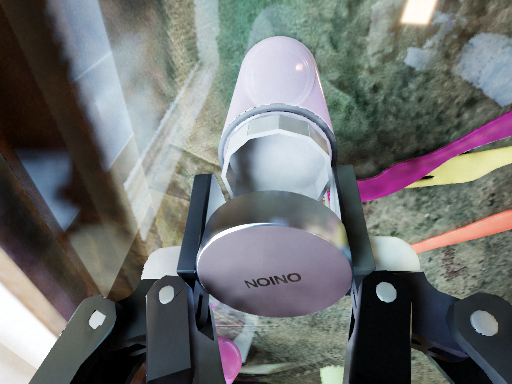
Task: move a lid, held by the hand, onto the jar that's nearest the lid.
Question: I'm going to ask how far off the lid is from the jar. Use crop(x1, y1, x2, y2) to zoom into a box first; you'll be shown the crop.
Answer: crop(170, 70, 400, 300)
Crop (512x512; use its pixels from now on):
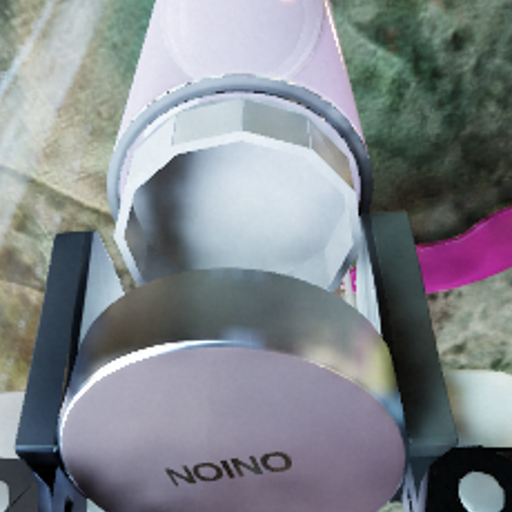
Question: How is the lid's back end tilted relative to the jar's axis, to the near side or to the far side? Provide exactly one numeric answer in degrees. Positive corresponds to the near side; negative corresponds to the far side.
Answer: +3
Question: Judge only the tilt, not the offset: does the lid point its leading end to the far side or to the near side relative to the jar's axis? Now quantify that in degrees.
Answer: Far side, 3°
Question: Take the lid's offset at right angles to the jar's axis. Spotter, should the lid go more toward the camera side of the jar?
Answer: Yes
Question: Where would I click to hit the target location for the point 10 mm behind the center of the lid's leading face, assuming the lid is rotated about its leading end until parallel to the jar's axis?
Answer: (231, 451)
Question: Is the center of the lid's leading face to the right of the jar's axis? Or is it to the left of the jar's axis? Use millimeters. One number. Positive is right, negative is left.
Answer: -0.3
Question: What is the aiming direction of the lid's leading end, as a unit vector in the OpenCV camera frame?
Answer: [0.08, -0.64, 0.77]
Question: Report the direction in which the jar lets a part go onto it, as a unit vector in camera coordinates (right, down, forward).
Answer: [0.06, -0.67, 0.74]
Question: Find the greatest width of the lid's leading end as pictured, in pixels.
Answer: 318 px
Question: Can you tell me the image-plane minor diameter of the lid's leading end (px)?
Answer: 210 px
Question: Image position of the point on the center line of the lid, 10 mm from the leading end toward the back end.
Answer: (229, 449)
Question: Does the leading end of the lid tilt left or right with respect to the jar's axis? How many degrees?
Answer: Right, 1°
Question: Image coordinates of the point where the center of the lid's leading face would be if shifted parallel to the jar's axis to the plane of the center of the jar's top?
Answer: (234, 285)
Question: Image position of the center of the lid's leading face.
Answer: (232, 388)
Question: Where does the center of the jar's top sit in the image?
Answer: (237, 240)
